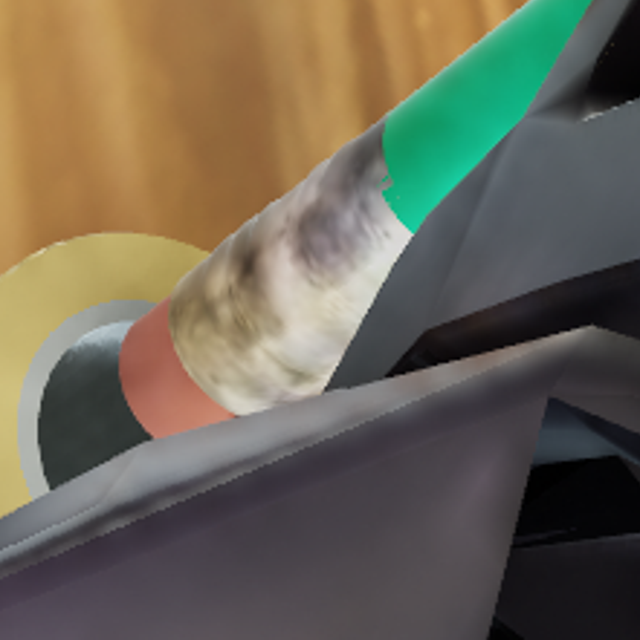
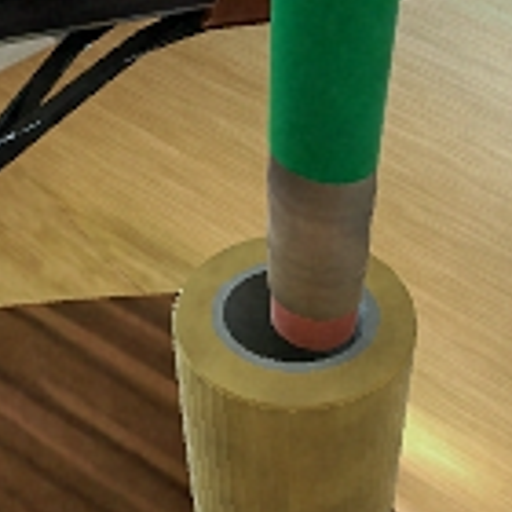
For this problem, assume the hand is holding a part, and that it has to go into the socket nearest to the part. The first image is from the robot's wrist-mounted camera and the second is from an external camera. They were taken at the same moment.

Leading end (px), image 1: (175, 392)
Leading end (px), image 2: (313, 323)
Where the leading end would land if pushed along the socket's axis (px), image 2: (313, 331)
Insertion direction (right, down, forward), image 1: [-0.53, 0.51, 0.68]
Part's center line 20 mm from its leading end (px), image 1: (382, 228)

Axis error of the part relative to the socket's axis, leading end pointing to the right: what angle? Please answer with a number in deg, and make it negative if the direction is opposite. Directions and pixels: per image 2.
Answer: -1
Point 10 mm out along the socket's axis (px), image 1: (246, 395)
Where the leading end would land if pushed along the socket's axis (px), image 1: (166, 398)
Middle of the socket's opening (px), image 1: (158, 455)

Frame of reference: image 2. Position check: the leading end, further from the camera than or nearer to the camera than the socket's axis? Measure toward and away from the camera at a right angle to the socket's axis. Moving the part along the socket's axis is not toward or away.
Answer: Nearer
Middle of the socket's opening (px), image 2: (295, 312)

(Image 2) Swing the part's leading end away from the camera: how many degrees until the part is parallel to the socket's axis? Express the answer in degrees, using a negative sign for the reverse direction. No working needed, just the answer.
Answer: -8

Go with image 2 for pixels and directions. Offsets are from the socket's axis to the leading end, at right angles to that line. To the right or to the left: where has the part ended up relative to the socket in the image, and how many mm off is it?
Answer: To the right, 2.0 mm

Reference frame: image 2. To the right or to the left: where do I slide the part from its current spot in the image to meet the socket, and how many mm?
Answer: To the left, 2.0 mm
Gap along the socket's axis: 1.1 mm
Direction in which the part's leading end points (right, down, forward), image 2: [-0.17, 0.58, 0.79]
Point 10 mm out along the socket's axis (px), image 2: (296, 241)
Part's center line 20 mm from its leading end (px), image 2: (323, 190)

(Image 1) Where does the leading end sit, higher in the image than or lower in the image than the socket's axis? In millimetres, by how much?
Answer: 2.3 mm higher

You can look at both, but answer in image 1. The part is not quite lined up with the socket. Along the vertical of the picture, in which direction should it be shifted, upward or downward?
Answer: Downward

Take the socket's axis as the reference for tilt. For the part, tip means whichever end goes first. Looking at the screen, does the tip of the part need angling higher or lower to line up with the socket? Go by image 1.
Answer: Higher
